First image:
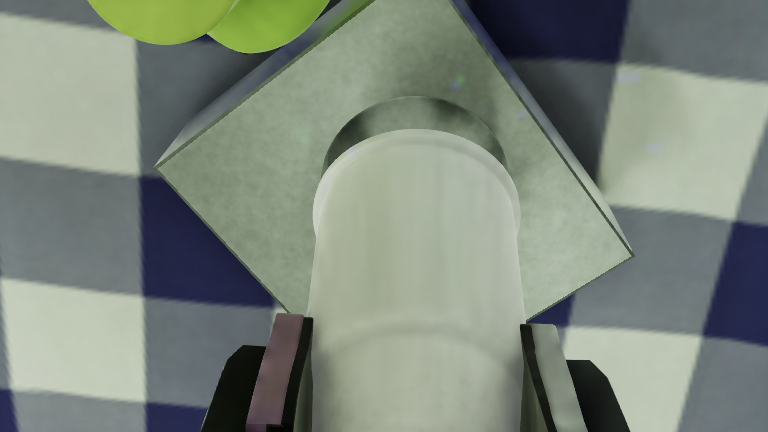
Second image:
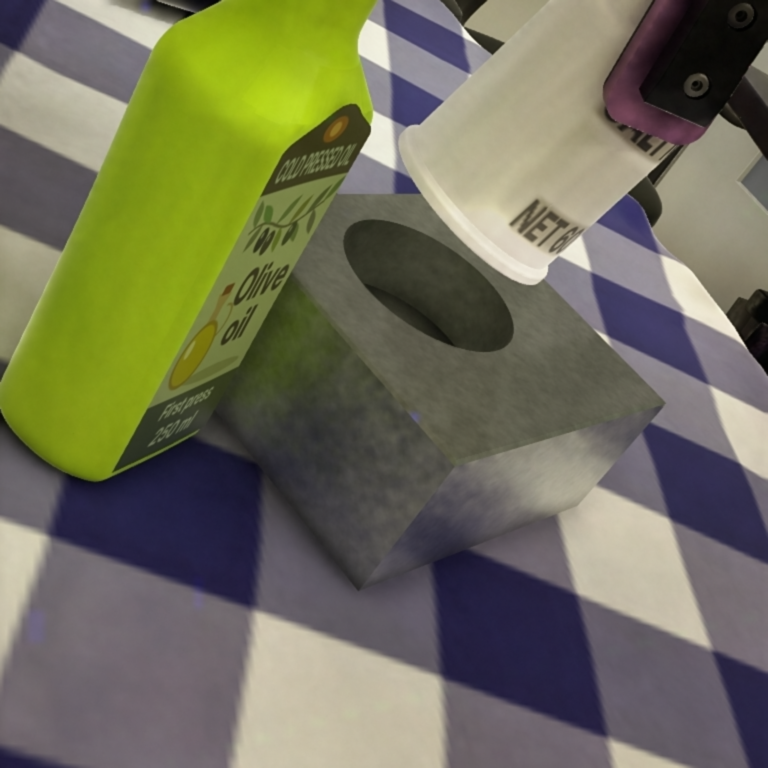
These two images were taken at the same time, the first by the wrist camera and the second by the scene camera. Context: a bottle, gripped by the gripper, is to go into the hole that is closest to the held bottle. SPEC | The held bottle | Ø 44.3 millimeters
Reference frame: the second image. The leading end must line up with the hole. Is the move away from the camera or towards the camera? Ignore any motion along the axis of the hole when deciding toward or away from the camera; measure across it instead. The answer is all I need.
Away
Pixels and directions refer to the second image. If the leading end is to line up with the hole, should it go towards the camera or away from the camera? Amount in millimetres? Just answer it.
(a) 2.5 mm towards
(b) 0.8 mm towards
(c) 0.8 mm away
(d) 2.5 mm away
c
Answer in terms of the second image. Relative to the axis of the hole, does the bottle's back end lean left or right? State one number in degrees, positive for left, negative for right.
-12
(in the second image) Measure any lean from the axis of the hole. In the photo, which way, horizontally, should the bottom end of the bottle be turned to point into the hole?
Right
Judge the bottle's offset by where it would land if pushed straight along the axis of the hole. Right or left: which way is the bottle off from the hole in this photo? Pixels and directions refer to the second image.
It's off to the left.
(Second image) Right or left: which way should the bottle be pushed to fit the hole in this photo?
It should be pushed to the right.
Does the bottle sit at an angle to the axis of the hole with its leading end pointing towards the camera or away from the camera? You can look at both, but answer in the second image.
Towards
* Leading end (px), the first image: [416, 215]
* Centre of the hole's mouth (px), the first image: [414, 187]
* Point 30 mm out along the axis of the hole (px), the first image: [415, 242]
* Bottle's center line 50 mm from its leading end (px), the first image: [414, 397]
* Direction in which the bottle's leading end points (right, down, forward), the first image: [0.03, -0.62, 0.79]
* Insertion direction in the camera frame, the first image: [0.03, -0.41, 0.91]
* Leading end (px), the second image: [470, 208]
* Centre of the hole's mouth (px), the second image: [430, 283]
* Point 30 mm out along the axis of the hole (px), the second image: [501, 179]
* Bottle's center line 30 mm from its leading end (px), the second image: [572, 112]
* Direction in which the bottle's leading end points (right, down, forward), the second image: [-0.68, 0.61, 0.41]
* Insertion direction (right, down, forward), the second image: [-0.49, 0.71, 0.51]
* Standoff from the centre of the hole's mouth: 20.9 mm
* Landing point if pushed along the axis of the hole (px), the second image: [422, 279]
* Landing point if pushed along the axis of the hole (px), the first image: [415, 178]
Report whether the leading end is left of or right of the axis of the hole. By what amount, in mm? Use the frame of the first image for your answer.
Right, 0.2 mm
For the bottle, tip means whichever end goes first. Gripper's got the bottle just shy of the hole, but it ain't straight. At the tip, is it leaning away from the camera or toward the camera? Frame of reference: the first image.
Toward
